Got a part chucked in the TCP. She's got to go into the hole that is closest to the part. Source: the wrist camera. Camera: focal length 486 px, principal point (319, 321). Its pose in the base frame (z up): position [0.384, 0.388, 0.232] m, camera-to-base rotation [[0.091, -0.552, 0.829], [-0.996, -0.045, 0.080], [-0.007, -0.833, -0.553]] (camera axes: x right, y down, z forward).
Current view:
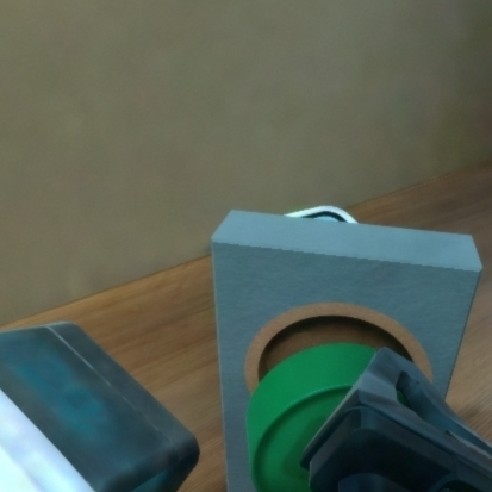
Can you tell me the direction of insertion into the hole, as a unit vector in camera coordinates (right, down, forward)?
[0.12, -0.55, 0.83]
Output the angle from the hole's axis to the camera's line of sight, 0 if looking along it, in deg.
41
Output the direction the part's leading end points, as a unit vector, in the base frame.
[0.96, 0.26, -0.08]
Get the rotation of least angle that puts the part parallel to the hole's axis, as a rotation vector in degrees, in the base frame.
[0, -4, -17]
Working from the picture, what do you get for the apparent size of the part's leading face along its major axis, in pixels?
170
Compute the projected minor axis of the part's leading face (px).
130
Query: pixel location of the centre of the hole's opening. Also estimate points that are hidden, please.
(336, 382)
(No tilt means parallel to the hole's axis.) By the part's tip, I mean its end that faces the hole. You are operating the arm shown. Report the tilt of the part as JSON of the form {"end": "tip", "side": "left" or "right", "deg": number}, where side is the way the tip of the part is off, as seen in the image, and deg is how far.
{"end": "tip", "side": "left", "deg": 16}
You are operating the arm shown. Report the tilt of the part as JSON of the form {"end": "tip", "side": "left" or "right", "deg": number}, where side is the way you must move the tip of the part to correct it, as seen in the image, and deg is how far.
{"end": "tip", "side": "right", "deg": 16}
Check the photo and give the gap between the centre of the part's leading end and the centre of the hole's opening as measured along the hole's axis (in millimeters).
20
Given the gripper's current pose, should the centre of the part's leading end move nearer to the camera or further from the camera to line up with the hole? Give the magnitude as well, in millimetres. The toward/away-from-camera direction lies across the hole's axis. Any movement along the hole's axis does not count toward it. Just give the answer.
0 mm
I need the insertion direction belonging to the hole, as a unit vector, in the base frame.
[1.00, -0.03, 0.00]
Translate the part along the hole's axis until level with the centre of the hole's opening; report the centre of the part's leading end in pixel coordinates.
(336, 382)
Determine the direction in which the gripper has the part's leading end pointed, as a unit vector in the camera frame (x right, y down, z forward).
[-0.17, -0.48, 0.86]
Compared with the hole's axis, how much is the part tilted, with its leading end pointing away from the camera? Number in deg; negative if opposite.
6
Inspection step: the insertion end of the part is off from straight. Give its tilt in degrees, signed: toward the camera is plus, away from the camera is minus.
-6°
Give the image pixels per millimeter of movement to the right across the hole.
2.4
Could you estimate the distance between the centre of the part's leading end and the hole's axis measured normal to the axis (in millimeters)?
0
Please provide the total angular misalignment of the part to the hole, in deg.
17
